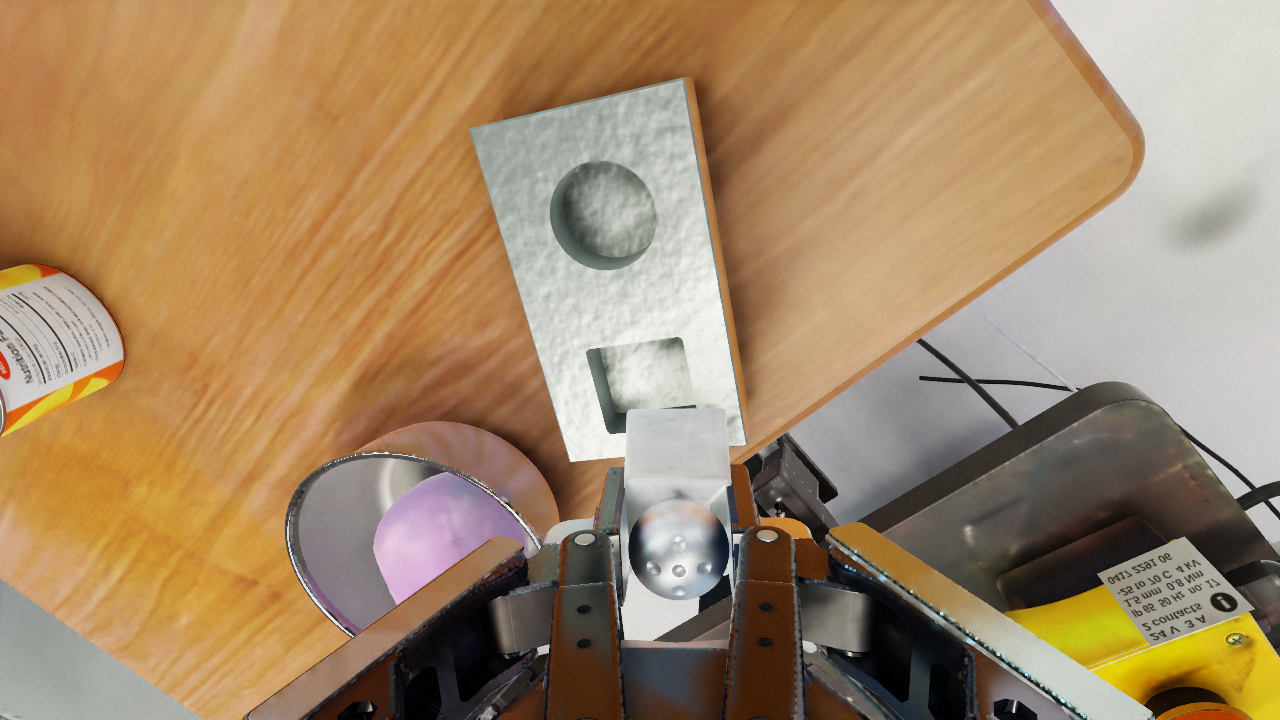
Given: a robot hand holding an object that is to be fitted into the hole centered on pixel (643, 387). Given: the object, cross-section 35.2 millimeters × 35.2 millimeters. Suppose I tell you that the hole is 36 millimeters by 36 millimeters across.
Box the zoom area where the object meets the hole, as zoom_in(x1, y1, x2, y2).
zoom_in(420, 260, 880, 720)
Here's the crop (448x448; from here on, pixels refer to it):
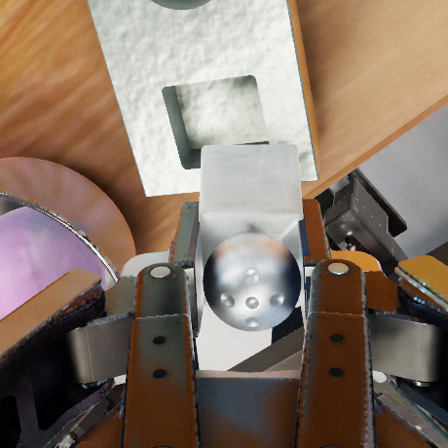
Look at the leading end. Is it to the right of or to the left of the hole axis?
Right
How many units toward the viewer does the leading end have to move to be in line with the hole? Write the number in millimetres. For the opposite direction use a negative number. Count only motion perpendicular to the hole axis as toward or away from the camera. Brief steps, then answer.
Leading end at (250, 189), hole at (217, 124)
Gap along the axis ≈ 11.1 mm
Pushed straight in, it lands at (253, 174)
Its miss has a component of 38.4 px away from the viewer
Scale that way ≈ 2.26 px/mm
Offset = 38.4 / 2.26 = 17.0 mm
So: 17.0
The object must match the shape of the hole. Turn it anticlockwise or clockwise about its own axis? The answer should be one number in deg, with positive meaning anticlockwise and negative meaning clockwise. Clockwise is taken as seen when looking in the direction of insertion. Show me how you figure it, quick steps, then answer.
Across its leading end, its midline runs from (202, 190) to (297, 189)
Matched to the hole, that would run from (203, 197) to (297, 182)
So it's rolled about 10° clockwise
So: 10
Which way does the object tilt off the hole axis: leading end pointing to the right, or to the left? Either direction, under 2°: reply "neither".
Left
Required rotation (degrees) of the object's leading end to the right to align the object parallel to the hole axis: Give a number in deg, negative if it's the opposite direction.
3
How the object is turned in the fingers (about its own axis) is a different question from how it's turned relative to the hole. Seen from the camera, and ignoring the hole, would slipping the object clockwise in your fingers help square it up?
No
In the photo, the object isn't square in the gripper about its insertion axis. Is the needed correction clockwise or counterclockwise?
Counterclockwise
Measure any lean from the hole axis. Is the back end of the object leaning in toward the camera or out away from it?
toward
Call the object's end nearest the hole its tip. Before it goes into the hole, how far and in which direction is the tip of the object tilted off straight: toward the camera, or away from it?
14° away from the camera
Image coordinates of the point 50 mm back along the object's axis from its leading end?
(251, 250)
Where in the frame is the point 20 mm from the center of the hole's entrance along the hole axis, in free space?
(208, 150)
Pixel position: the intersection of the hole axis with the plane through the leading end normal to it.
(212, 138)
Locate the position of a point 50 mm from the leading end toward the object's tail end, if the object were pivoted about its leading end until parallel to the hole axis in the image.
(231, 282)
